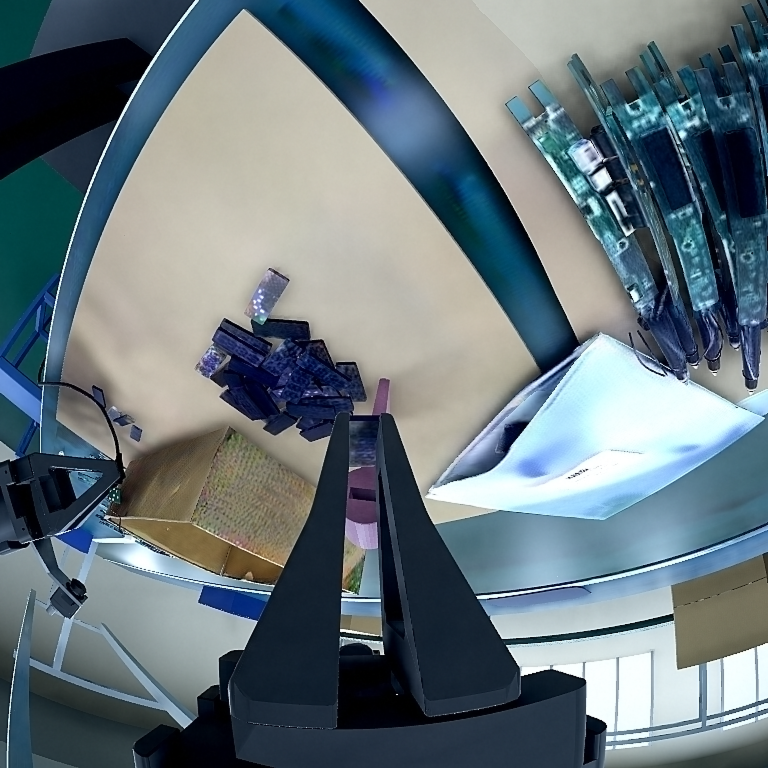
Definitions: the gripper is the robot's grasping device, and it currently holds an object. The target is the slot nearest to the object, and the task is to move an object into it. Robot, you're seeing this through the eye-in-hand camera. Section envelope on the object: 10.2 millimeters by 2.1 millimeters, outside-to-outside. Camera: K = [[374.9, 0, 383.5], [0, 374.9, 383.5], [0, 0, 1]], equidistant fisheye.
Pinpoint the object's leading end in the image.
(360, 464)
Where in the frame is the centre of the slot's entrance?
(365, 494)
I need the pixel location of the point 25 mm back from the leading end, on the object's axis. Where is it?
(363, 423)
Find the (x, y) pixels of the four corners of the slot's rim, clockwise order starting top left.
(350, 487), (383, 490), (381, 502), (348, 498)
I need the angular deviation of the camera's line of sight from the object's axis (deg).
28.8 deg
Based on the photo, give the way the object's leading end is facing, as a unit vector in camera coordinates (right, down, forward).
[-0.10, 0.65, 0.75]
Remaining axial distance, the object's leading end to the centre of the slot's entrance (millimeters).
22 mm
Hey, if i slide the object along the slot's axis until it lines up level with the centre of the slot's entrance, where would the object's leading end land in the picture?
(363, 490)
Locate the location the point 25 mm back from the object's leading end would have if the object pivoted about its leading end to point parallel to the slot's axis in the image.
(354, 423)
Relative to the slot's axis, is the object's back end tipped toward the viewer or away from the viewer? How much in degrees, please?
toward, 1.0 deg
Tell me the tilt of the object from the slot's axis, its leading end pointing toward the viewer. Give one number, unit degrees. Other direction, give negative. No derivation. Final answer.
-1.0
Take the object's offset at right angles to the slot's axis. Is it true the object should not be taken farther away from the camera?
Yes
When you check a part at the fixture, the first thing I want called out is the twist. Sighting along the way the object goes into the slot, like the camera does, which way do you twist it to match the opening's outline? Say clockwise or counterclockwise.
clockwise
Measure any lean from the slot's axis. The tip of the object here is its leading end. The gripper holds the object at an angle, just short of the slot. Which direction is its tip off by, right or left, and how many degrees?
Left, 6.2 degrees
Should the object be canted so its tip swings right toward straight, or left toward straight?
Right
